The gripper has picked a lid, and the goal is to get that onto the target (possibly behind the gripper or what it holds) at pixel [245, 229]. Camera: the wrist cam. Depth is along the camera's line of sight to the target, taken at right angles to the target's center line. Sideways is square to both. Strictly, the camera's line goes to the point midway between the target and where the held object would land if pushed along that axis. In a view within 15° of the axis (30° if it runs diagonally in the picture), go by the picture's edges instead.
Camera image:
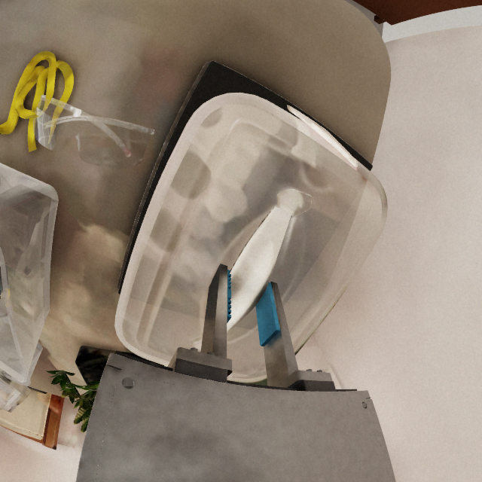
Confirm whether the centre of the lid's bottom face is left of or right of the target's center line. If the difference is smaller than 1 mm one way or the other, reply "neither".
Left

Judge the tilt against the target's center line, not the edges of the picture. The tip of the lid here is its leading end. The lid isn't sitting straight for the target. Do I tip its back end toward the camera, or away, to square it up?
Away

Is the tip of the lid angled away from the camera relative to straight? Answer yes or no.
yes

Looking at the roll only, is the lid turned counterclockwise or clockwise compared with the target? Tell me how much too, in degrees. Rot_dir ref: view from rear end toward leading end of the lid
Clockwise, 1 deg

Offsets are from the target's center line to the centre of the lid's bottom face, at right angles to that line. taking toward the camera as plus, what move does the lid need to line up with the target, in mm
+10.0 mm

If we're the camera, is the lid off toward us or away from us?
away from us

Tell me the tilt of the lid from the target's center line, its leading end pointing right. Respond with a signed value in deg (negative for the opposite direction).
+1

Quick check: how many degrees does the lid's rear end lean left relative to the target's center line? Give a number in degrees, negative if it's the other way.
+1

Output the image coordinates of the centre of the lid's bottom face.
(247, 276)

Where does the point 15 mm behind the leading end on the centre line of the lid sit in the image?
(249, 286)

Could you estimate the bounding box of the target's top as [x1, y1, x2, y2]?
[117, 59, 374, 333]

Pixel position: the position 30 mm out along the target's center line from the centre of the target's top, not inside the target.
(251, 242)

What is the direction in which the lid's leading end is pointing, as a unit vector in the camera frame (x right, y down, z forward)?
[-0.13, -0.36, 0.93]

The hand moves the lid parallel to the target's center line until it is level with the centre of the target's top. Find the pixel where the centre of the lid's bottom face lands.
(234, 242)

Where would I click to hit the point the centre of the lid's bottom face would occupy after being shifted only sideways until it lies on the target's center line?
(260, 260)
